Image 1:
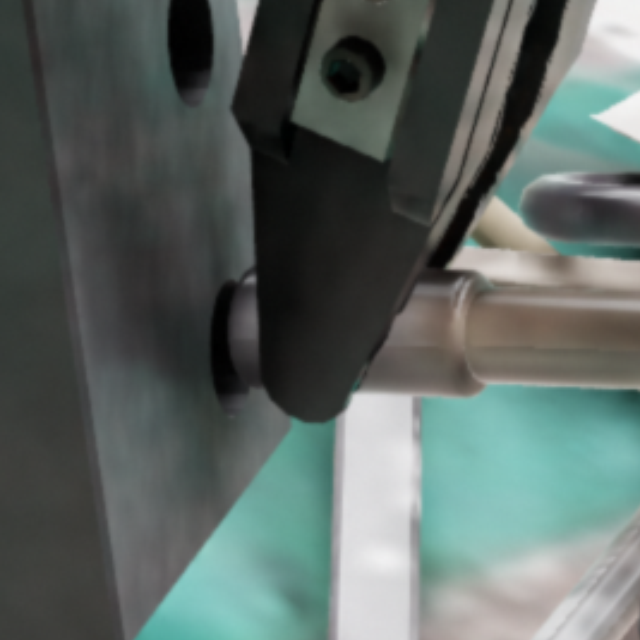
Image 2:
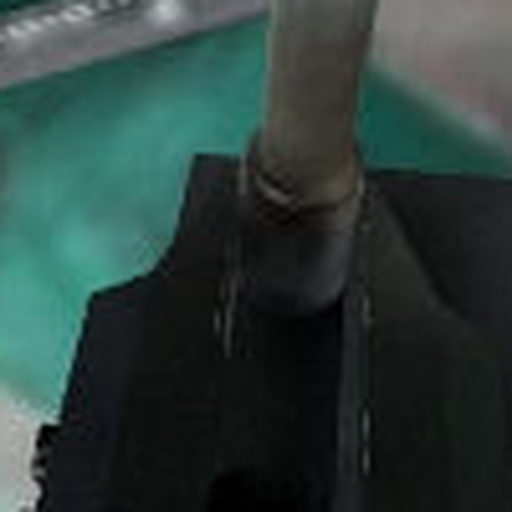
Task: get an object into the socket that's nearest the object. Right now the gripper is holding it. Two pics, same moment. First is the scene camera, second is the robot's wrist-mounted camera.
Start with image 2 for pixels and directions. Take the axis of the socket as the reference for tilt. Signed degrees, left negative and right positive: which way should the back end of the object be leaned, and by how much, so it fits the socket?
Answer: -7°
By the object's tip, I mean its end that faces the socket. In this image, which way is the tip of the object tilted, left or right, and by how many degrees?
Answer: Left, 7 degrees
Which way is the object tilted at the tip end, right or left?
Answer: Left
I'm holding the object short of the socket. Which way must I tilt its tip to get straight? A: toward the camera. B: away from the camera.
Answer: A
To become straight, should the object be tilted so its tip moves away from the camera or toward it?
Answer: It should be tilted so its tip moves toward the camera.
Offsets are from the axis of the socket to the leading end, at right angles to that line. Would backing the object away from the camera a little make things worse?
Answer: No
